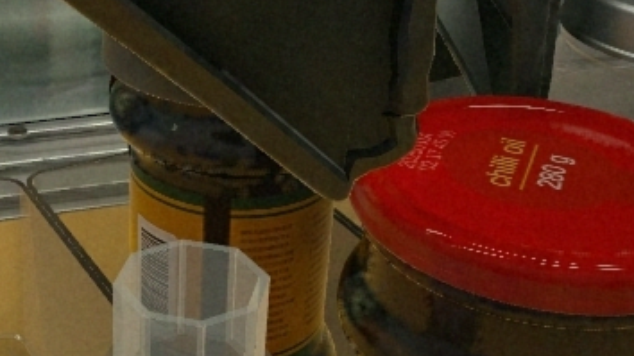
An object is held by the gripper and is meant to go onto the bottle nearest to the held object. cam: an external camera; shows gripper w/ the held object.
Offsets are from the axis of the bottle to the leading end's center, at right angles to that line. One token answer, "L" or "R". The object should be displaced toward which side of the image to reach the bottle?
L
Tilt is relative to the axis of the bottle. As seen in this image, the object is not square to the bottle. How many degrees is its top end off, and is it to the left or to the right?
4 degrees, to the right
